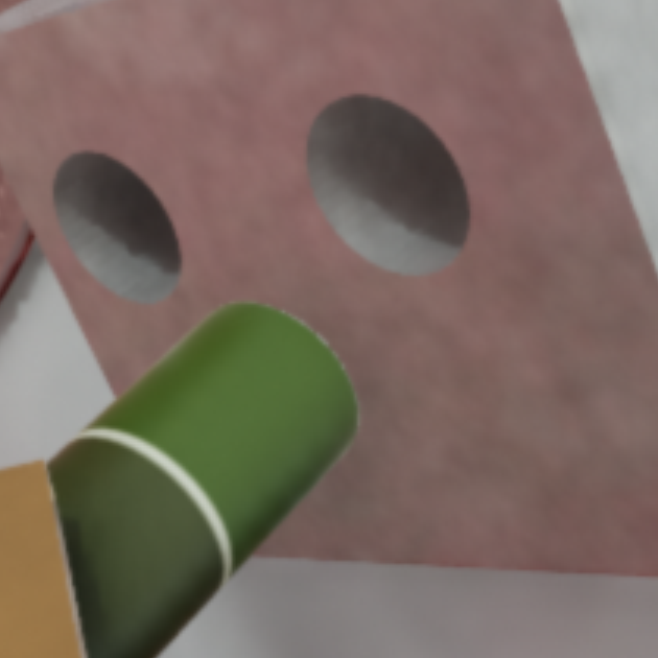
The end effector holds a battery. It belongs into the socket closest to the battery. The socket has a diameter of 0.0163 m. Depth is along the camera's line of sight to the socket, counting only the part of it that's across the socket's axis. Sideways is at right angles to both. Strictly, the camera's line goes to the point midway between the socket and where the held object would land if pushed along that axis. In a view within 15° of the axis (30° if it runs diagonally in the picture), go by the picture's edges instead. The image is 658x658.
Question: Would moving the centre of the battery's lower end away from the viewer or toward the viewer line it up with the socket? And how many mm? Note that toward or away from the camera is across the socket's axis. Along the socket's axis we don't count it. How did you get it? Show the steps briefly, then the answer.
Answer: Leading end at (292, 367), socket at (385, 187)
Gap along the axis ≈ 20.8 mm
Pushed straight in, it lands at (449, 237)
Its miss has a component of 18.4 px toward the viewer
Scale that way ≈ 8.61 px/mm
Offset = 18.4 / 8.61 = 2.1 mm
Answer: 2.1 mm away

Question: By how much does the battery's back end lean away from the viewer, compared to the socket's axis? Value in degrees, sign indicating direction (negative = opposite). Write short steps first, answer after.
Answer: Leading end at (292, 367)
20 mm back along its center line: (125, 534)
If it were straight, that would be at (111, 519)
The difference has a component of 1.0 px toward the viewer
At about 7.62 px/mm, that's 1.0 / 7.62 = 0.1 mm
Its back end leans asin(0.1 / 20) = 0° that way
Answer: 0

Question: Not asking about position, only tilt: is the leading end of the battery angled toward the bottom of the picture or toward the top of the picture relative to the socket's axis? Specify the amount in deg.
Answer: 4° up

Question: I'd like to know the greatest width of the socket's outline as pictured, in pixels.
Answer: 200

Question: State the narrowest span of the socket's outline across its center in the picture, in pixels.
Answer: 138

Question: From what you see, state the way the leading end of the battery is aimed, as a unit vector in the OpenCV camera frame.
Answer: [0.55, -0.57, 0.61]

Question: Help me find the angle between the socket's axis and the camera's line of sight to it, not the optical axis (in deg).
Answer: 46

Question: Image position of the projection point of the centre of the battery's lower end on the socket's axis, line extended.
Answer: (225, 311)
